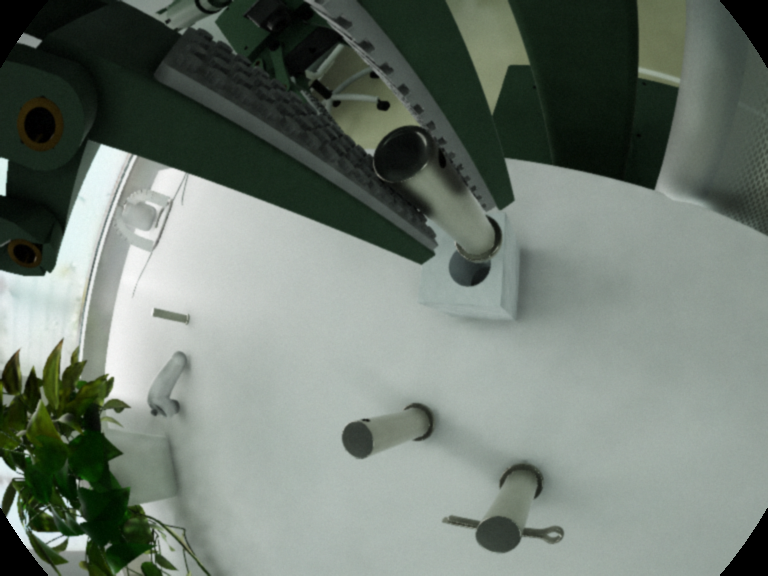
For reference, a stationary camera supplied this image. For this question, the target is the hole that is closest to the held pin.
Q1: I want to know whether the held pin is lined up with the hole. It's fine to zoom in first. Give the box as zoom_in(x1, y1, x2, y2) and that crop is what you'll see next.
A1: zoom_in(380, 110, 590, 320)
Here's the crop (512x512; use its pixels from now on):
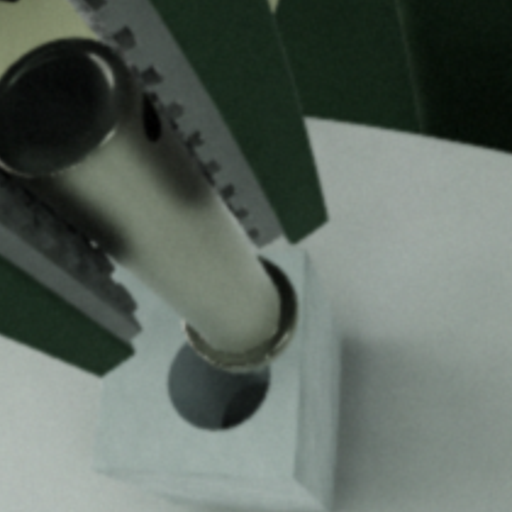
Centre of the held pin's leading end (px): (242,315)
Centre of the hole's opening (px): (218,377)
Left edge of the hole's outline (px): (167,387)
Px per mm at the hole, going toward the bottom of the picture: 4.8
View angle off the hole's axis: 25°
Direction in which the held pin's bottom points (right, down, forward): [0.51, 0.12, 0.85]
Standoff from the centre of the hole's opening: 31 mm
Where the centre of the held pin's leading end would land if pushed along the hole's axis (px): (285,375)
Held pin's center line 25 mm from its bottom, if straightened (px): (187,242)

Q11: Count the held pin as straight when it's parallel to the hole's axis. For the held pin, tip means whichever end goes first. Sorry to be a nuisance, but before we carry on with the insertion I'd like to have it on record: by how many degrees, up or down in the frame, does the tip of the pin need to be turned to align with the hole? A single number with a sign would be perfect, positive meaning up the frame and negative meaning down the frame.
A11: -6°
